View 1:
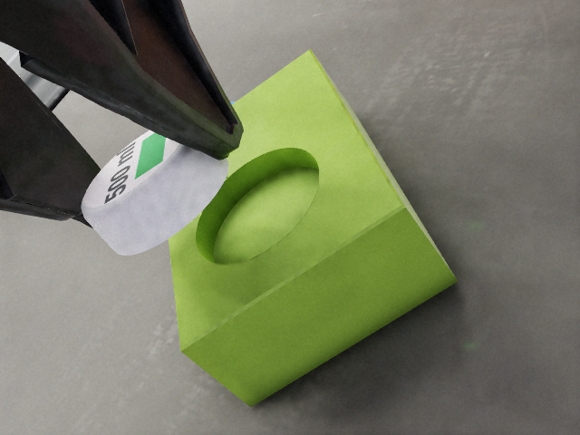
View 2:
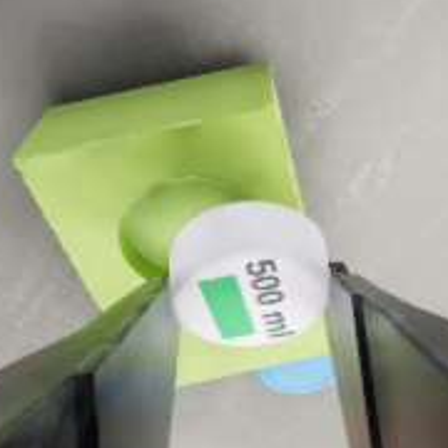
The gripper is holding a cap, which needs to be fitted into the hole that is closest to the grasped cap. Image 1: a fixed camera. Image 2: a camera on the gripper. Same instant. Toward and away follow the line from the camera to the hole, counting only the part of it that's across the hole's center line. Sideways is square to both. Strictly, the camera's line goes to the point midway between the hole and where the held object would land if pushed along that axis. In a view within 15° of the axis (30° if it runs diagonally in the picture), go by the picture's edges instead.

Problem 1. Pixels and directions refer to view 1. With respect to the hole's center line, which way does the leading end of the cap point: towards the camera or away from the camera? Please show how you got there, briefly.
If it were straight, the cap would be seen about 62° from end-on
It's seen about 69° from end-on
Its tail end leans 69 - 62 = 7° away from the camera, so its leading end points towards the camera
Final answer: Towards
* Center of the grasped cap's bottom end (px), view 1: (169, 202)
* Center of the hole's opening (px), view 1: (255, 203)
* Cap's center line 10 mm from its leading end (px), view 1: (141, 169)
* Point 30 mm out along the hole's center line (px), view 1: (176, 115)
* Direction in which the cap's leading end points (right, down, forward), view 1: [0.54, 0.70, 0.47]
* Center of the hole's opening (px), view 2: (195, 239)
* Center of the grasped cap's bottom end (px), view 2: (249, 258)
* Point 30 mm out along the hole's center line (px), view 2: (186, 334)
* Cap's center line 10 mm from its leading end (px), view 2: (251, 295)
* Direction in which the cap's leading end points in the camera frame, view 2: [-0.13, -0.66, 0.74]
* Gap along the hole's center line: 15.5 mm
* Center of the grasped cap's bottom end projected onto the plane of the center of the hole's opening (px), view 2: (248, 216)
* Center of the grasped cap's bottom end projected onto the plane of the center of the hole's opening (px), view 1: (211, 242)
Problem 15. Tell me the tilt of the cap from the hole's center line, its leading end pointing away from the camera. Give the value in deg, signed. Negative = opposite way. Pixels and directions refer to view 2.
-8
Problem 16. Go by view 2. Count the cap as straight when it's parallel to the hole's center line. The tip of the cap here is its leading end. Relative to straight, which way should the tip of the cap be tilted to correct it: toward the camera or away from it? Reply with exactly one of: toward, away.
away
